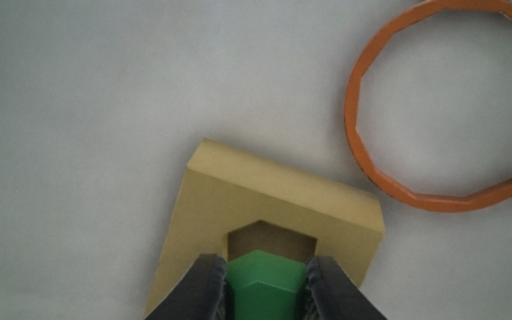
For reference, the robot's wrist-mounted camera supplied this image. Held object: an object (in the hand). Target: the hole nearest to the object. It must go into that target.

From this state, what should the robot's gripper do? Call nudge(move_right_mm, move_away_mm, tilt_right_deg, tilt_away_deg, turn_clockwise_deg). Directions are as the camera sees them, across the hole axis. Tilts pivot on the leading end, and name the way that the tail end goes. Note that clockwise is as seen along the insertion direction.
nudge(0.0, -0.3, -4, 10, 0)
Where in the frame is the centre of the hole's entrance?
(267, 261)
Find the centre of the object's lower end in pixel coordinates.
(263, 280)
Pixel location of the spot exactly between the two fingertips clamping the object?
(265, 293)
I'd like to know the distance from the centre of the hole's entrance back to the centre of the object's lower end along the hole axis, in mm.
7.9 mm
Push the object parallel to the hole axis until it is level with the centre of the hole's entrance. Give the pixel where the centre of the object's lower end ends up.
(266, 262)
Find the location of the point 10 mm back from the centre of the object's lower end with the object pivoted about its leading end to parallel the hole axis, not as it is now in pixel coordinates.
(258, 306)
